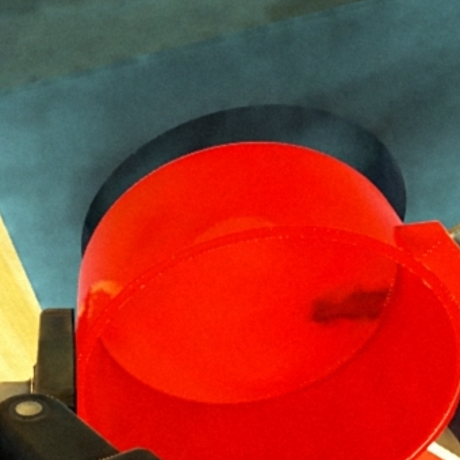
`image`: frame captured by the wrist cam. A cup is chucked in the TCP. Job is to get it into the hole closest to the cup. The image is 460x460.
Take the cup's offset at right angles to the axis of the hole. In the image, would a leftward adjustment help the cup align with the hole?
No
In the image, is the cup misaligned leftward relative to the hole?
Yes
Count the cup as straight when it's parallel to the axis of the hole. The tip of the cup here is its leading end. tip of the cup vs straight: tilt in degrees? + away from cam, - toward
+12°
